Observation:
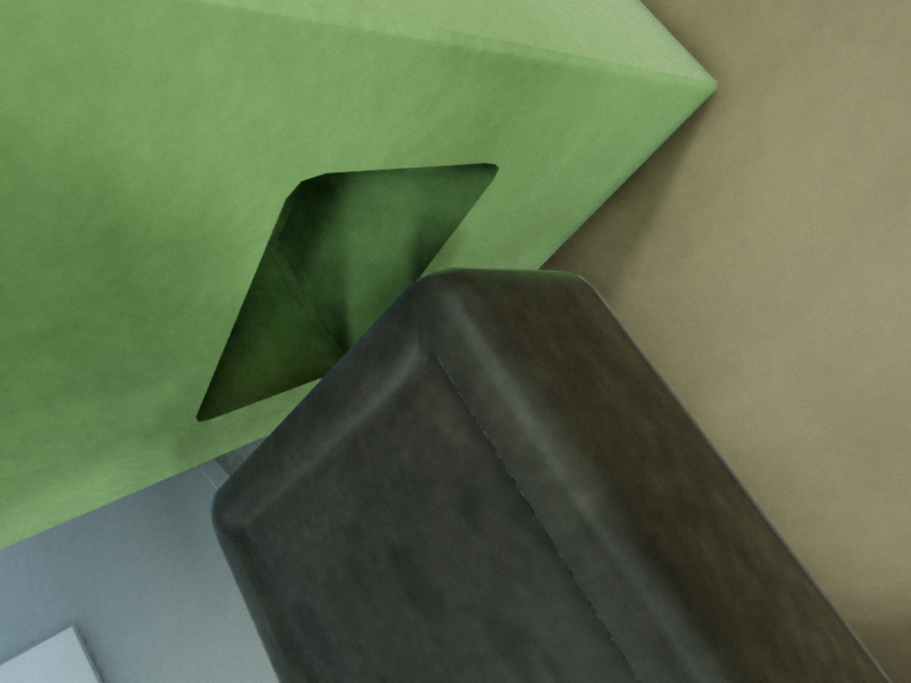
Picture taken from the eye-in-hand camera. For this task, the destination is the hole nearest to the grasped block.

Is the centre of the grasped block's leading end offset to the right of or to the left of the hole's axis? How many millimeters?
0.2 mm left
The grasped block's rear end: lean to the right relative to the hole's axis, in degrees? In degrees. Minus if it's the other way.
-2
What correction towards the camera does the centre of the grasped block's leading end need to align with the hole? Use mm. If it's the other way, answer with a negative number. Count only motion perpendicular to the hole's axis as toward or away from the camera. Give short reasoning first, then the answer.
Leading end at (380, 381), hole at (334, 306)
Gap along the axis ≈ 14.2 mm
Pushed straight in, it lands at (324, 293)
Its miss has a component of 16.7 px nearer to the camera
Scale that way ≈ 2.9 px/mm
Offset = 16.7 / 2.9 = 5.8 mm
Final answer: -5.8
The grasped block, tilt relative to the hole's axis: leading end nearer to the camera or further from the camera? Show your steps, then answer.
Leading end at (380, 381)
30 mm back along its center line: (509, 607)
If it were straight, that would be at (517, 599)
The difference has a component of 2.9 px nearer to the camera
At about 2.1 px/mm, that's 2.9 / 2.1 = 1.4 mm
Its rear end leans asin(1.4 / 30) = 3° that way, so its leading end points further from the camera
Final answer: Further
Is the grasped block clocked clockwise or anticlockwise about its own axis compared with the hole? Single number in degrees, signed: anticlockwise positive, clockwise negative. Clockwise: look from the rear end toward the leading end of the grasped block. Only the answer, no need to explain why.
-12
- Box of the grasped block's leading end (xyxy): [200, 253, 565, 497]
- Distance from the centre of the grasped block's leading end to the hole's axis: 5.8 mm
